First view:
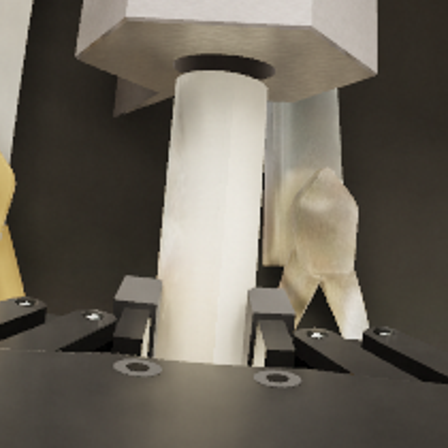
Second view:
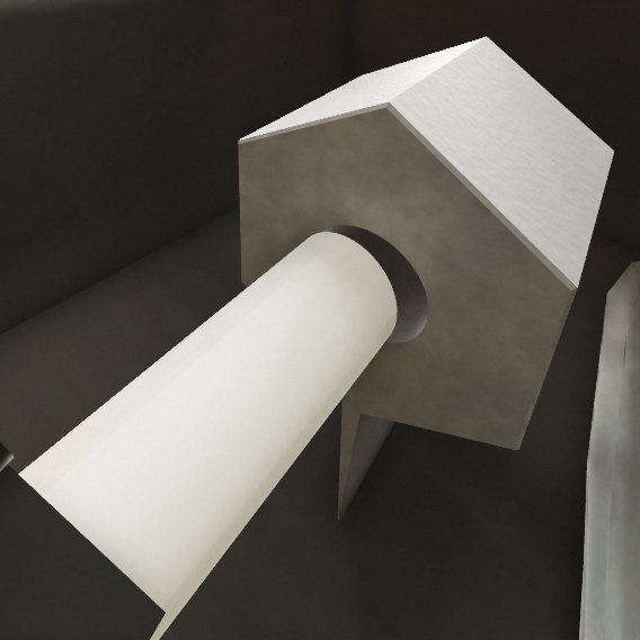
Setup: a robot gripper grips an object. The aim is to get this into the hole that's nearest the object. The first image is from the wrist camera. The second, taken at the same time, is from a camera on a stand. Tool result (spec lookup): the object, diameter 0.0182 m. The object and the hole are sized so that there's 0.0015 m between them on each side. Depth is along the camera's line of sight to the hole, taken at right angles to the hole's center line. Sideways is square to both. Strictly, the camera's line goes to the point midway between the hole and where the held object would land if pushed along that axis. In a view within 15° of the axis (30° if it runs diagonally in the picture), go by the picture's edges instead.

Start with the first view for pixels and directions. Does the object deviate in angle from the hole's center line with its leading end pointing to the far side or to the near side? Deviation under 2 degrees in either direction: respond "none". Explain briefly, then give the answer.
If it were straight, the object would be seen about 76° from end-on
It's seen about 73° from end-on
Its rear end leans 76 - 73 = 3° to the near side, so its leading end points to the far side
Final answer: Far side

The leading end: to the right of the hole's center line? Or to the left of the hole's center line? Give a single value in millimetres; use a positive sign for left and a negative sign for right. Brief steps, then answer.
Leading end at (222, 84), hole at (224, 69)
Gap along the axis ≈ 4.0 mm
Pushed straight in, it lands at (223, 65)
Its miss has a component of 0.9 px left
Scale that way ≈ 4.92 px/mm
Offset = 0.9 / 4.92 = 0.2 mm
Final answer: 0.2

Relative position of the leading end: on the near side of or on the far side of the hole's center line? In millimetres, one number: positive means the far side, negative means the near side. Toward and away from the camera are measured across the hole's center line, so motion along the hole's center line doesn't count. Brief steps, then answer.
The first view: leading end at (222, 84), hole at (224, 69)
The second view: leading end at (345, 286), hole at (365, 284)
Let g be the gap along the axis, d the offset away from the first view's camera, and s the offset to the right in the first view
s ≈ -0.2 mm
In the first view it looks 3.2 mm out along the axis: 0.96 g + 0.27 d = 3.2
In the second view it looks -2.0 mm across the axis (right is positive): 0.77 d + 0.64 s = -2.0
Solving: g = 4.0 mm, d = -2.4 mm
Final answer: -2.4

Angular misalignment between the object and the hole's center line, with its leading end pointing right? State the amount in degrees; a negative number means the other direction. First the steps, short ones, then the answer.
Leading end at (222, 84)
50 mm back along its center line: (200, 338)
If it were straight, that would be at (202, 337)
The difference has a component of 1.9 px left
At about 5.4 px/mm, that's 1.9 / 5.4 = 0.4 mm
Its rear end leans asin(0.4 / 50) = 0° that way
Final answer: 0
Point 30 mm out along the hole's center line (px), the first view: (213, 215)
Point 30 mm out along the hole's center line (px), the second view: (222, 455)
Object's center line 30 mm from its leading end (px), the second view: (176, 457)
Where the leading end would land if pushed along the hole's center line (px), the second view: (359, 270)

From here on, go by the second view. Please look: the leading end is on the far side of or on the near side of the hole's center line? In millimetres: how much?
Near side, 1.4 mm

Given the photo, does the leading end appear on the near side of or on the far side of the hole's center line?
Near side
